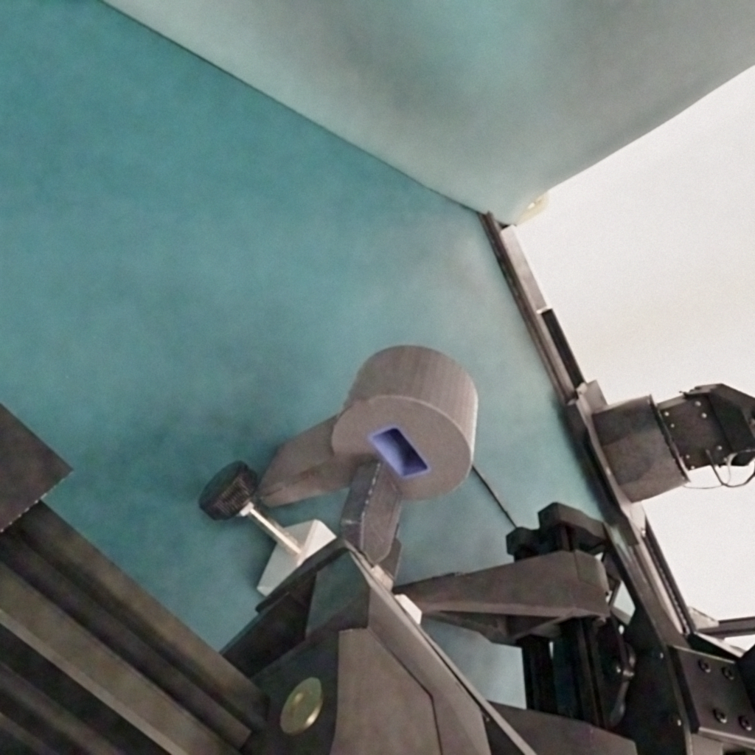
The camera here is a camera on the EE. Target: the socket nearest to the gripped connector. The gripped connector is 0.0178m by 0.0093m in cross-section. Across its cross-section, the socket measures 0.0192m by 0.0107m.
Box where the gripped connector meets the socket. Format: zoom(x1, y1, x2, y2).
zoom(280, 390, 460, 570)
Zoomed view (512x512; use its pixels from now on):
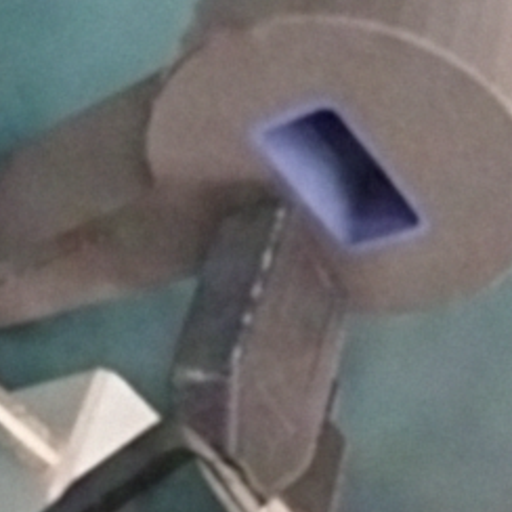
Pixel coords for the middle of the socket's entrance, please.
(339, 180)
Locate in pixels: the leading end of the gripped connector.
(289, 251)
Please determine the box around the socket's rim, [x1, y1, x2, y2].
[251, 104, 426, 249]
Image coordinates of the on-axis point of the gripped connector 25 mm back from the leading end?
(232, 437)
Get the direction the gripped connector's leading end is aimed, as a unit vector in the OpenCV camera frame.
[0.23, -0.57, 0.78]
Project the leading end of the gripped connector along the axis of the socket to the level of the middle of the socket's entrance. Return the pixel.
(293, 237)
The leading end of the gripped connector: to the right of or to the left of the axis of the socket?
Left
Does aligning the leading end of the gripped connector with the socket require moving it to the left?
No
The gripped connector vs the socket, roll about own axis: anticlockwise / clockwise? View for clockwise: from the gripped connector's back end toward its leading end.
Clockwise
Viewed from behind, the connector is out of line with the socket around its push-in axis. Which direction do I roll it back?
Counterclockwise
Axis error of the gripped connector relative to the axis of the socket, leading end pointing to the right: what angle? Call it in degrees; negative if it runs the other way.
1.0
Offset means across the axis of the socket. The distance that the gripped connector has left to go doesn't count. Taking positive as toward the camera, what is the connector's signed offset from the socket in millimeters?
-11.0 mm
